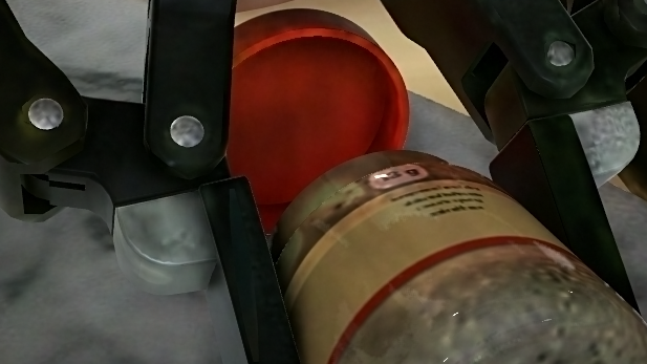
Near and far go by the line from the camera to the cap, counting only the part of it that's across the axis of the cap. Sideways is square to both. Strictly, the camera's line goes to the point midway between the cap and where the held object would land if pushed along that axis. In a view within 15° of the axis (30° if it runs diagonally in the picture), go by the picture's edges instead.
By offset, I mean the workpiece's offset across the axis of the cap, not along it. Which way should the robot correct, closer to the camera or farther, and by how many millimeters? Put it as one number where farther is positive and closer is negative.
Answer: -3 mm
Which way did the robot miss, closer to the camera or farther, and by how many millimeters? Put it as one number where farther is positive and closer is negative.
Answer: +3 mm
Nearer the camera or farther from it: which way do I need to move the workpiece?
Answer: Nearer the camera.
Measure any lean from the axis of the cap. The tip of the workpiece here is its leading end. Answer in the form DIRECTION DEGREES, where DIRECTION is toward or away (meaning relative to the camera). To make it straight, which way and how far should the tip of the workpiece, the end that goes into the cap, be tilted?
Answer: toward 6
